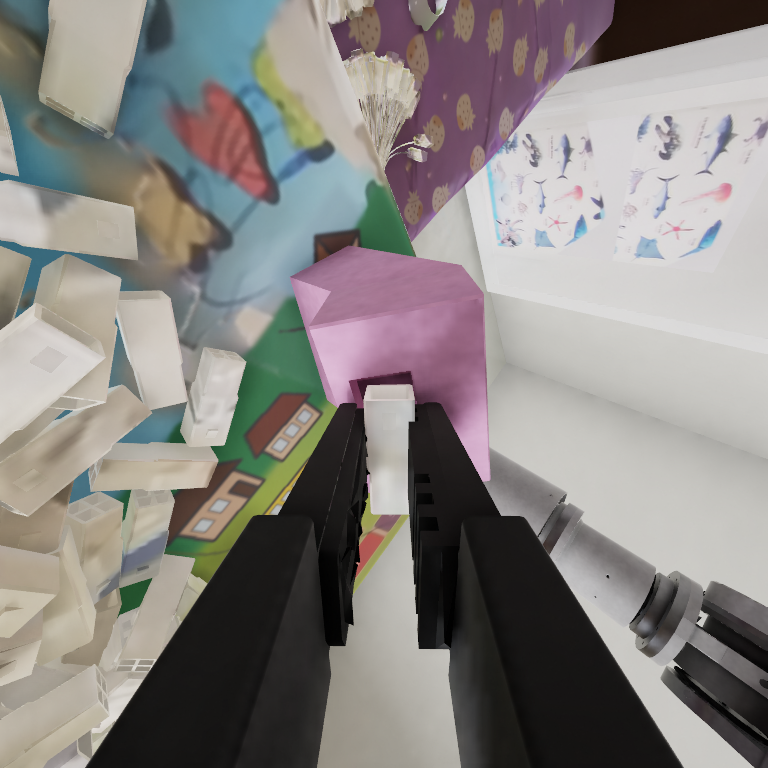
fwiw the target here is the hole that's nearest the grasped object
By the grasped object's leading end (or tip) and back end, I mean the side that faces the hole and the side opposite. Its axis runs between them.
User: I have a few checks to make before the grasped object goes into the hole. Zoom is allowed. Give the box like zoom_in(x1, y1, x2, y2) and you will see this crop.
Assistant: zoom_in(260, 350, 440, 530)
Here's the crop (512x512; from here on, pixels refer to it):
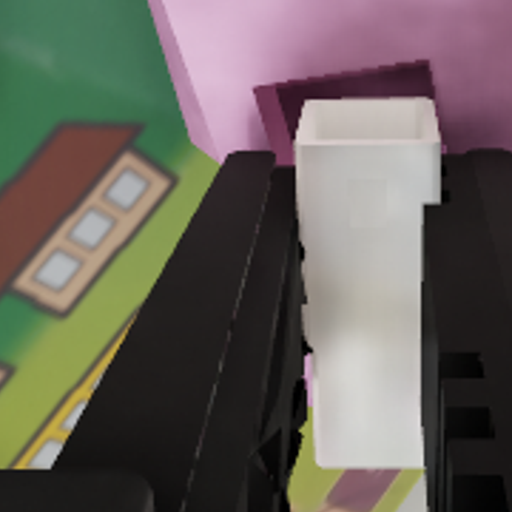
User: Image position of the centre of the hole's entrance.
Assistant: x=376, y=223
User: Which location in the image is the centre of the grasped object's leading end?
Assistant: x=371, y=252
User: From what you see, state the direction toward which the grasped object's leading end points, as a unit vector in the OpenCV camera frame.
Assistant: [0.03, -0.31, 0.95]
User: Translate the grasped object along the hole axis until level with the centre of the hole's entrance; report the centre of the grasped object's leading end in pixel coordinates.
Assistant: x=372, y=224
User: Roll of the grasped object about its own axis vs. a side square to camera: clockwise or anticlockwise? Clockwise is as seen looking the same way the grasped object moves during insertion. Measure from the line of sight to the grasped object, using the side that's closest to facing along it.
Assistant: Anticlockwise
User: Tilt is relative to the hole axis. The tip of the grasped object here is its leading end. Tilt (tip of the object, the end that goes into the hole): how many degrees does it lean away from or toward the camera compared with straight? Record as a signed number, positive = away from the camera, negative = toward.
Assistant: 15°
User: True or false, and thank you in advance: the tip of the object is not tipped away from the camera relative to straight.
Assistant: False
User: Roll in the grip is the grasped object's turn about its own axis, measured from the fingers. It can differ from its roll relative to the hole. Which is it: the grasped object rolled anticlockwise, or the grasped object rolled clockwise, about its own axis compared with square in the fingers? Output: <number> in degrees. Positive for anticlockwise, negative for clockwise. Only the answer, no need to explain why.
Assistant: +1
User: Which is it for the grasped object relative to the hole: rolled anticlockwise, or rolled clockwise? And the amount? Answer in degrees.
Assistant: Clockwise, 10°
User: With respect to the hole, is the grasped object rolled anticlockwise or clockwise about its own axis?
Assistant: Clockwise
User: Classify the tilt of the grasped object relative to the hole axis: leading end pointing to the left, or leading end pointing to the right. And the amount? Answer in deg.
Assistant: Left, 1°
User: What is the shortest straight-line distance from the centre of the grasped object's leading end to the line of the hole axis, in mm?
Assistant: 0.4 mm
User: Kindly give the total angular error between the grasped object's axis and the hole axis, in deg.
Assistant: 15°
